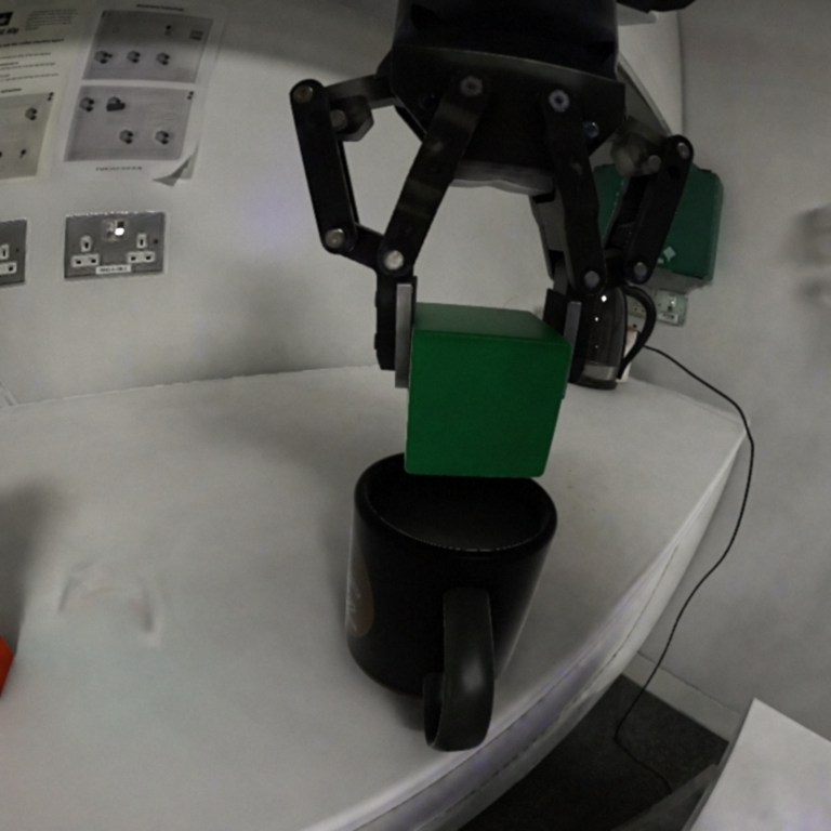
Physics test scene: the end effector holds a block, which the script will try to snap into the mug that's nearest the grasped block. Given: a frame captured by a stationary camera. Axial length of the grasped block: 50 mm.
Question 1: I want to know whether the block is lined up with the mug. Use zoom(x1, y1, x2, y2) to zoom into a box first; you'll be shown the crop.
zoom(310, 240, 680, 610)
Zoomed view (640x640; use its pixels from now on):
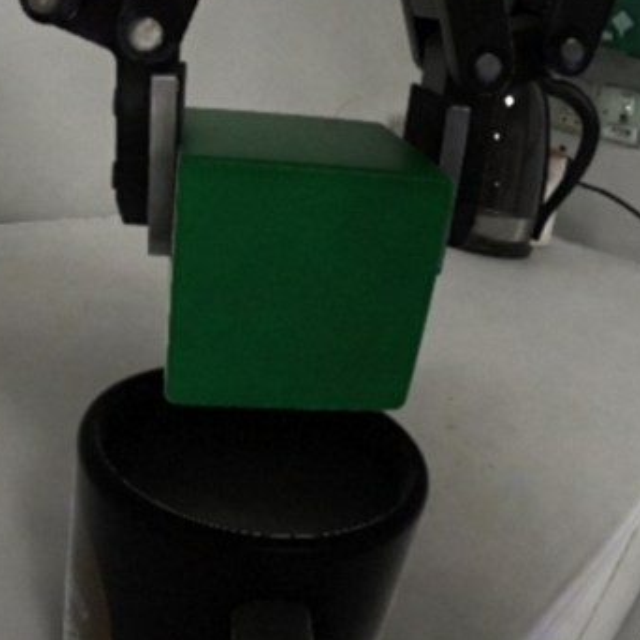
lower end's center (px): (273, 350)
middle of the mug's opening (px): (257, 435)
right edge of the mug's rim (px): (413, 461)
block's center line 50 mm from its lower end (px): (300, 134)
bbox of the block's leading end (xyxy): [163, 298, 405, 414]
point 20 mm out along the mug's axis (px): (271, 360)
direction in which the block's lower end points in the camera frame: [-0.06, 0.90, 0.44]
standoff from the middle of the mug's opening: 0.023 m
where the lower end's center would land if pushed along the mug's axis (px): (258, 436)
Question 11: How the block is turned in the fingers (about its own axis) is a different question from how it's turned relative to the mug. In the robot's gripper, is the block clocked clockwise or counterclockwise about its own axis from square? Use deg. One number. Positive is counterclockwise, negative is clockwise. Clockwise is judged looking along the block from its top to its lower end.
1
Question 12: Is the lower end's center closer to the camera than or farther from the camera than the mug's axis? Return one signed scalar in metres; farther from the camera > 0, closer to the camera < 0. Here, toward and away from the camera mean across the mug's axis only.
0.000
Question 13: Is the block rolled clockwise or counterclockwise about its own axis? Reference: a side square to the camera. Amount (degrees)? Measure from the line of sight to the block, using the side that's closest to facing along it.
counterclockwise, 11°
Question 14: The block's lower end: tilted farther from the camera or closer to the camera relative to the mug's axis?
farther
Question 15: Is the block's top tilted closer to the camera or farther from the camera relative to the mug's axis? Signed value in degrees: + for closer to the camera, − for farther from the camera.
7
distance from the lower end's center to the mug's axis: 0.000 m
